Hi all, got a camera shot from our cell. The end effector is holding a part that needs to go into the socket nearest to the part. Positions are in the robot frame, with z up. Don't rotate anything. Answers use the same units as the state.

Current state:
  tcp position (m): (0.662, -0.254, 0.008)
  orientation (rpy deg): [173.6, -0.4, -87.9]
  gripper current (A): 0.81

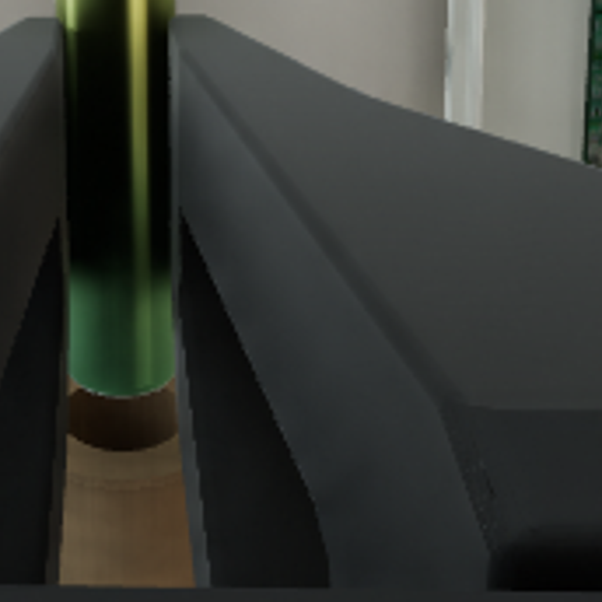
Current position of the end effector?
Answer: (0.662, -0.254, 0.008)
